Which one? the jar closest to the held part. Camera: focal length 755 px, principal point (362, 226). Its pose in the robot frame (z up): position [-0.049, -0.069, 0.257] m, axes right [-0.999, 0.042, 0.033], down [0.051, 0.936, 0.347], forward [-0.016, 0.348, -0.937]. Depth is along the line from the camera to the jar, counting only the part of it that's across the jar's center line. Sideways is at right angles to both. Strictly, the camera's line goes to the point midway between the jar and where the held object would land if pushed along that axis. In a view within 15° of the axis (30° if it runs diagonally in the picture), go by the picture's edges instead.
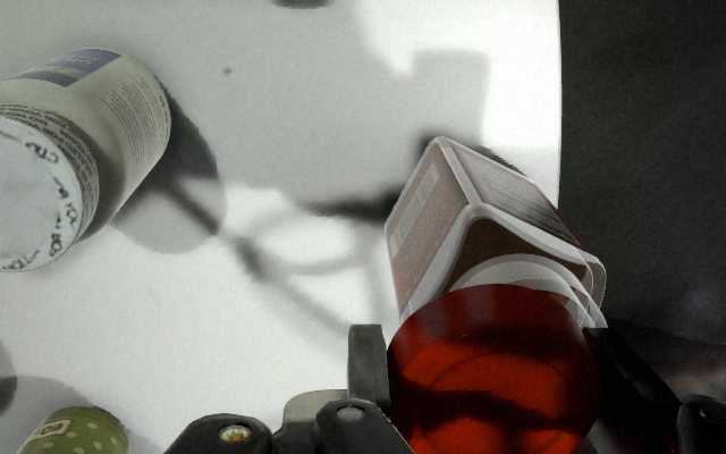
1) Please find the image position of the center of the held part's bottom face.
(484, 366)
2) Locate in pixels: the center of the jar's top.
(528, 355)
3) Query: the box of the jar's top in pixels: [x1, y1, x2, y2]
[446, 279, 610, 425]
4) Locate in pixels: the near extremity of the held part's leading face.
(449, 290)
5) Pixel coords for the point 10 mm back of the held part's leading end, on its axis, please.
(492, 398)
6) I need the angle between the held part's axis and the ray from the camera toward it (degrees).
42°
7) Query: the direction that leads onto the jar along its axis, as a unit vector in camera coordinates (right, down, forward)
[-0.03, -0.35, 0.94]
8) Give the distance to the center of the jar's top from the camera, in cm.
18.0 cm
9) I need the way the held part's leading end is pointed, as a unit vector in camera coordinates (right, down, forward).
[-0.03, -0.50, 0.86]
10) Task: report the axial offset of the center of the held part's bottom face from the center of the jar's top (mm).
7.8 mm
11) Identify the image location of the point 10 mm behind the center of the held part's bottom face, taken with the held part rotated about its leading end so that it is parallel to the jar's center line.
(493, 391)
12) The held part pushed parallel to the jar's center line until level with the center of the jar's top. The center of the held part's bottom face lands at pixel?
(477, 348)
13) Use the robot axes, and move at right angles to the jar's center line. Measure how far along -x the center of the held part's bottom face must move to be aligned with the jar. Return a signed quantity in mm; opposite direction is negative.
11.7
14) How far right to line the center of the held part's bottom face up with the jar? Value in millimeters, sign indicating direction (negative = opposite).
10.0
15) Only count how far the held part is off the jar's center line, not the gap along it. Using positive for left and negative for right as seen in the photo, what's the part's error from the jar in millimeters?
+10.0 mm
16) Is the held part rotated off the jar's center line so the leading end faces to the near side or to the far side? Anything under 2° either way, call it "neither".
Near side
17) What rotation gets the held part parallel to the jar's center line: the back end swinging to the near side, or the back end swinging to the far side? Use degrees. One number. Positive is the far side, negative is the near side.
-9
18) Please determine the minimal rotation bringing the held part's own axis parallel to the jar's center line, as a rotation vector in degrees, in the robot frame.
[10, 0, 0]
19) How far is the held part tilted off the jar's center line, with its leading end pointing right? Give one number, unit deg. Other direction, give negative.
4
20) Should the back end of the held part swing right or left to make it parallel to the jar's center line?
Right
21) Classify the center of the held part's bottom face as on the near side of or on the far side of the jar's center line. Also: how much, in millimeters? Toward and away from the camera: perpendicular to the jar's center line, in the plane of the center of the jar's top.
Near side, 6.4 mm
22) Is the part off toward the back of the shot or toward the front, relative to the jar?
Toward the front
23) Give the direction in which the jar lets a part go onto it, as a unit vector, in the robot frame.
[0.00, 0.00, -1.00]
